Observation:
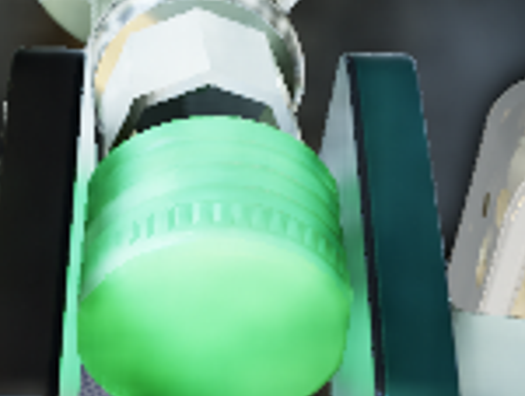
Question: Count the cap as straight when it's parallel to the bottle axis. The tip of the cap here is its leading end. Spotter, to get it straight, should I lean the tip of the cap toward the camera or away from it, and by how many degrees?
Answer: Away from the camera, 5°
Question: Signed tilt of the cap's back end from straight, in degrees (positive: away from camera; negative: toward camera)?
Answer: +5°
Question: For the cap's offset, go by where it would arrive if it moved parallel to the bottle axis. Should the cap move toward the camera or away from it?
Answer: toward
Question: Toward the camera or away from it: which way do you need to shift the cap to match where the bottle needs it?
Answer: Toward
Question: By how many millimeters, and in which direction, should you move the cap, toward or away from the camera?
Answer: 2 mm toward the camera
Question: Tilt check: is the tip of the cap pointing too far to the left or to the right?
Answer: right
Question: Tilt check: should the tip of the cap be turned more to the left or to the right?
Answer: left
